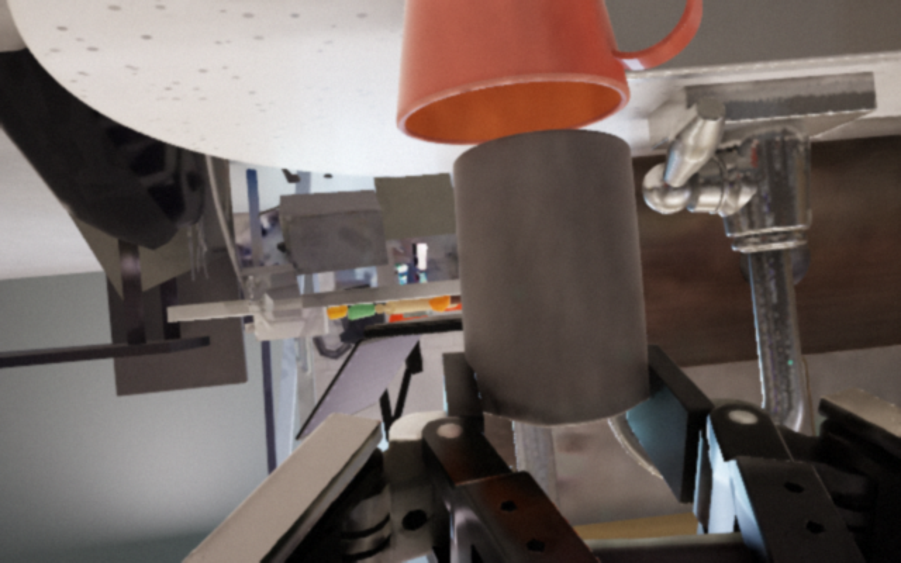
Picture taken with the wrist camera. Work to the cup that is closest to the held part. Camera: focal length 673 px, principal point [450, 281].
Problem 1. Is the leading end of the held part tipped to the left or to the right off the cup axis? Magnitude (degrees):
right, 1.2 degrees
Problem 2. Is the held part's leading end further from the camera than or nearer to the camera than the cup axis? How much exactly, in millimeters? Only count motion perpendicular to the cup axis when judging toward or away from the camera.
nearer, 3.3 mm
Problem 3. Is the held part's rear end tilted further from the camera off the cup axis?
no
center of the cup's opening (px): [511, 117]
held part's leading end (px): [539, 158]
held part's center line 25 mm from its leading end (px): [547, 259]
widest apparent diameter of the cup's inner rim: 216 px
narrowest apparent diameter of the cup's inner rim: 56 px
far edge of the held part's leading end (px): [540, 182]
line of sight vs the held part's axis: 73.0 degrees
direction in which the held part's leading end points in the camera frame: [-0.06, -0.99, 0.13]
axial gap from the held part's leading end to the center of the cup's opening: 12.0 mm
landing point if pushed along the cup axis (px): [535, 110]
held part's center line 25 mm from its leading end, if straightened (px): [549, 260]
